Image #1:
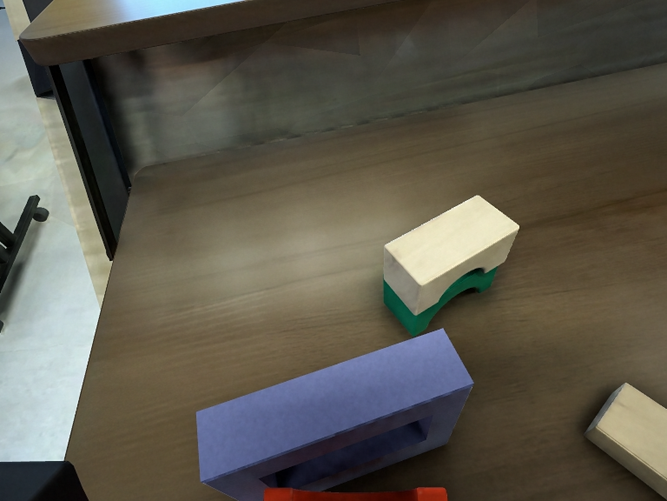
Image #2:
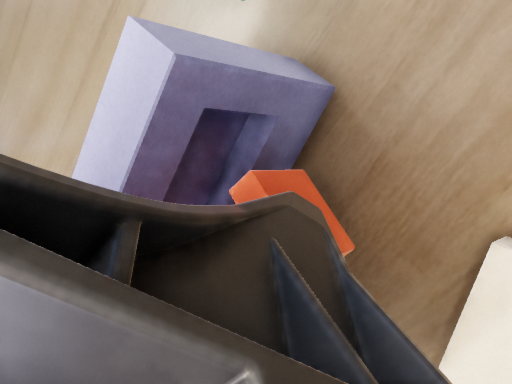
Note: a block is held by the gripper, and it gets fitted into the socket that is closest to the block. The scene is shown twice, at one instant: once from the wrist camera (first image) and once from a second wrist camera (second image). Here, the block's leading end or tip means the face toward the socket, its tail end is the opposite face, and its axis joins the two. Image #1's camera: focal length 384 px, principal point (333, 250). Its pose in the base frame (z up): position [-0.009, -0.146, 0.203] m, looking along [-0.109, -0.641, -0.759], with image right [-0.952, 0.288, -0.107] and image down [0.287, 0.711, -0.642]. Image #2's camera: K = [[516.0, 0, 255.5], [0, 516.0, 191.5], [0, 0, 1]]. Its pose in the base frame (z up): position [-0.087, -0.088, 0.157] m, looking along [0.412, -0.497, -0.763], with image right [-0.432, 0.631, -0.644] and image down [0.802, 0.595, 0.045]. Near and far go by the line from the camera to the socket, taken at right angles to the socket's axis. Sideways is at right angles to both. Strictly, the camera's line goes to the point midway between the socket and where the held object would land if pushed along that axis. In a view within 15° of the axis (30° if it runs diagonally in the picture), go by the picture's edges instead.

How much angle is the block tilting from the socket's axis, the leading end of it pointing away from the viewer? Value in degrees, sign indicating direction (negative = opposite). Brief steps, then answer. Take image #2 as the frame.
Leading end at (215, 226)
10 mm back along its center line: (230, 253)
If it were straight, that would be at (234, 247)
The difference has a component of 3.3 px away from the viewer
At about 1.5 px/mm, that's 3.3 / 1.5 = 2.2 mm
Its tail end leans asin(2.2 / 10) = 13° that way, so its leading end points toward the viewer
Answer: -13
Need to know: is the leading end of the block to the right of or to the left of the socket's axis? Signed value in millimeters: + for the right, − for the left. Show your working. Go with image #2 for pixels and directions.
Leading end at (215, 226), socket at (203, 198)
Gap along the axis ≈ 11.2 mm
Pushed straight in, it lands at (194, 204)
Its miss has a component of 10.9 px to the left
Scale that way ≈ 3.09 px/mm
Offset = 10.9 / 3.09 = 3.5 mm
Answer: -3.5
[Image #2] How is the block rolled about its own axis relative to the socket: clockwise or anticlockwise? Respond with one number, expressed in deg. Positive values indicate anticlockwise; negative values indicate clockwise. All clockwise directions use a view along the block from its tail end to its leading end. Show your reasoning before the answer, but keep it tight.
Across its leading end, its midline runs from (161, 275) to (278, 168)
Matched to the socket, that would run from (166, 274) to (274, 168)
So it's rolled about 4° clockwise
Answer: -4
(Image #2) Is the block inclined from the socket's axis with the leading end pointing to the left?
no
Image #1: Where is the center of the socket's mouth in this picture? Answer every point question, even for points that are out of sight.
(351, 457)
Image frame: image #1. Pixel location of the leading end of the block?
(354, 491)
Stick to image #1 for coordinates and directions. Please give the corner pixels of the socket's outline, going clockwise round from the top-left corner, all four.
(258, 478), (433, 414), (426, 440), (279, 494)
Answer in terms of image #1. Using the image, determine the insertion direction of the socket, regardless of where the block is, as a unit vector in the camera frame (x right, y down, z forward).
[-0.29, -0.71, 0.64]
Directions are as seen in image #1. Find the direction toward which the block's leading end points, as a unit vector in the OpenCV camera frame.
[0.01, -0.80, 0.60]
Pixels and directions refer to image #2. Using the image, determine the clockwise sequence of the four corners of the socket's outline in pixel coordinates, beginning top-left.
(204, 107), (279, 116), (202, 264), (127, 279)
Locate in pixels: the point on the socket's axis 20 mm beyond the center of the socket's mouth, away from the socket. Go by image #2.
(241, 237)
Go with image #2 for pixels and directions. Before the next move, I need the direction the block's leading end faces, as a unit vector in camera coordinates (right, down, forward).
[-0.51, -0.81, 0.31]
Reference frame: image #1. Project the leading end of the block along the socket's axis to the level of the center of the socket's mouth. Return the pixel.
(344, 458)
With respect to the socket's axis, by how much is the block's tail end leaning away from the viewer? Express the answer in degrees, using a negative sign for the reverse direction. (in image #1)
4
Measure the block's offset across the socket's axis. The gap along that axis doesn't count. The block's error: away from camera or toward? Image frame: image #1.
Toward the camera.
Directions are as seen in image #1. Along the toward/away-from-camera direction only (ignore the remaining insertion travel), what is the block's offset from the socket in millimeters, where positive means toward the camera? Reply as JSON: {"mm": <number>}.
{"mm": 2.4}
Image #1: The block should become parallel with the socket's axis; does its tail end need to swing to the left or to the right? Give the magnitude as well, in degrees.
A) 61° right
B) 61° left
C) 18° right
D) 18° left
C
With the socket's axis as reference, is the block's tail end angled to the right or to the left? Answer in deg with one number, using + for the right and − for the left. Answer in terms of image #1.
-18
